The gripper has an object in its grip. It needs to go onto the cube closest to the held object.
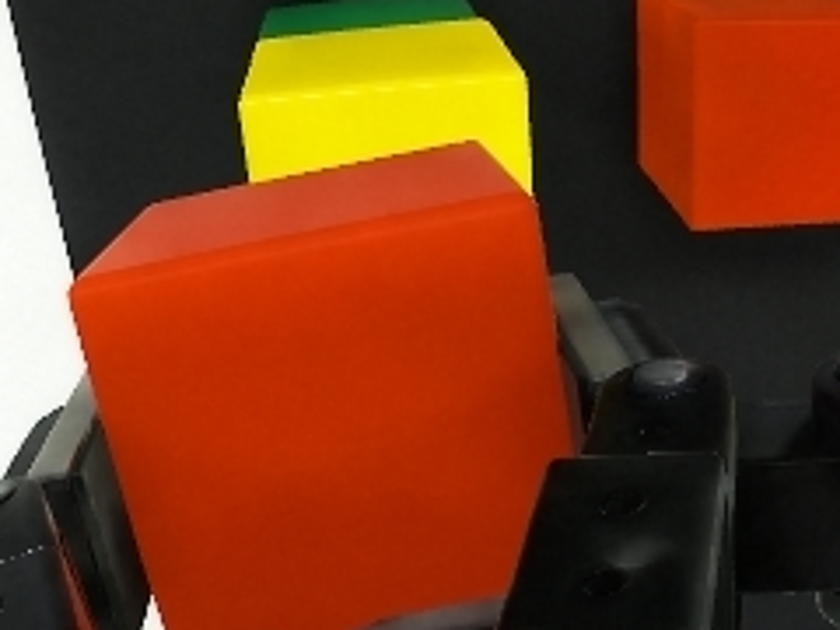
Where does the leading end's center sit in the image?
[345, 333]

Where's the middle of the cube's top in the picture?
[395, 220]

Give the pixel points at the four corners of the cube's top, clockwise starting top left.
[236, 98], [527, 70], [539, 332], [274, 358]

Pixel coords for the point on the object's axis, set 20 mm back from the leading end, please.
[344, 376]

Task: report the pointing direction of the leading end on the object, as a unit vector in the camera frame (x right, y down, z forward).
[0.04, -0.29, 0.95]

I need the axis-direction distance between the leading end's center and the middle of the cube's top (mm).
36.8

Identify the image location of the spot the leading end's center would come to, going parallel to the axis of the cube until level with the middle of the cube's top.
[343, 241]

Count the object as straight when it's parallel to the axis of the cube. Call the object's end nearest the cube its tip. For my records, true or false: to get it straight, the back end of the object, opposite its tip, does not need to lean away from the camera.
False

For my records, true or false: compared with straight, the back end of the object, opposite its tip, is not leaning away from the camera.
True

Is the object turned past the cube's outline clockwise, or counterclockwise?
counterclockwise

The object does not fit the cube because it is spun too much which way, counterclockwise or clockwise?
counterclockwise

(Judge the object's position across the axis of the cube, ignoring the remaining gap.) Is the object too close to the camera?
No.

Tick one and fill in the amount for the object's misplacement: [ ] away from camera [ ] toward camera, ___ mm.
Away from camera, 3.2 mm
